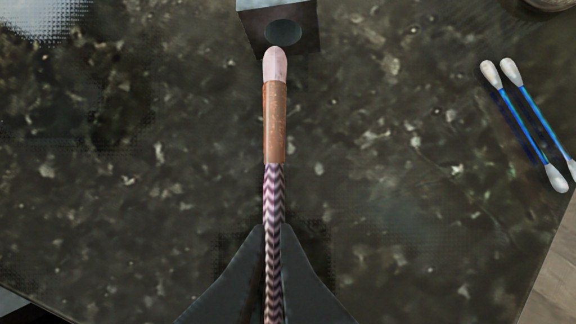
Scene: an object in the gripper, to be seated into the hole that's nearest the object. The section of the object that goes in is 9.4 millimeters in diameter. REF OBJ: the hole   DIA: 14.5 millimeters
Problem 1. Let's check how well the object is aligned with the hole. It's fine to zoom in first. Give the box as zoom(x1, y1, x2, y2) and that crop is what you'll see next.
zoom(170, 0, 340, 170)
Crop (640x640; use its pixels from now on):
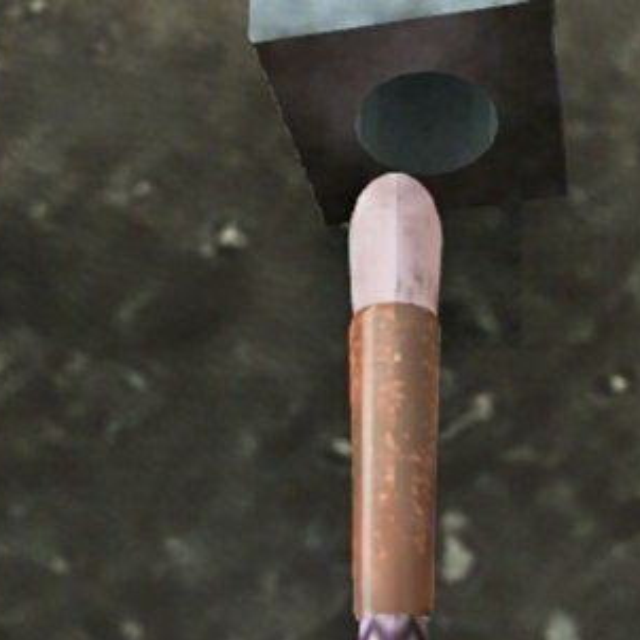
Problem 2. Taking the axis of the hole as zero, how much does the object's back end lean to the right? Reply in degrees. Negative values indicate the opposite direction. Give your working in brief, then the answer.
Leading end at (396, 178)
30 mm back along its center line: (394, 455)
If it were straight, that would be at (398, 435)
The difference has a component of 5.5 px to the left
At about 10.21 px/mm, that's 5.5 / 10.21 = 0.5 mm
Its back end leans asin(0.5 / 30) = 1° that way, so its leading end points to the right
=> -1
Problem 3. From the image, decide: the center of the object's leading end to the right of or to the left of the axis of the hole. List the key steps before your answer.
Leading end at (396, 178), hole at (426, 126)
Gap along the axis ≈ 3.6 mm
Pushed straight in, it lands at (395, 150)
Its miss has a component of 31.1 px to the left
Scale that way ≈ 9.62 px/mm
Offset = 31.1 / 9.62 = 3.2 mm
=> left
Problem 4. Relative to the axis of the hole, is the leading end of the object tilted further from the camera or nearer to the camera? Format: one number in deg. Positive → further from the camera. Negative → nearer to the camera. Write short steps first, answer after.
If it were straight, the object would be seen about 50° from end-on
It's seen about 60° from end-on
Its back end leans 60 - 50 = 10° further from the camera, so its leading end points nearer to the camera
=> -10
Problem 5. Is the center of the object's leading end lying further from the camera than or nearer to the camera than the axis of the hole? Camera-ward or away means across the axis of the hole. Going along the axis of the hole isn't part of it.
further
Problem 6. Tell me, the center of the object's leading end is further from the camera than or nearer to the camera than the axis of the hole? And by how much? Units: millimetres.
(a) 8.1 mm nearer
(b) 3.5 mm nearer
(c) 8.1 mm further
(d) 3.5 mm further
d
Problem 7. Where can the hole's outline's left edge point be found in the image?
(354, 126)
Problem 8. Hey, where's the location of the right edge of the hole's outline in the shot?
(498, 125)
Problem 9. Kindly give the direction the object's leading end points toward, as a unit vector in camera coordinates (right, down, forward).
[0.00, -0.99, 0.16]
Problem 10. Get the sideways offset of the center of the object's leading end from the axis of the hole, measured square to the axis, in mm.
4.7 mm
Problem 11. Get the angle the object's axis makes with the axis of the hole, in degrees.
10 degrees
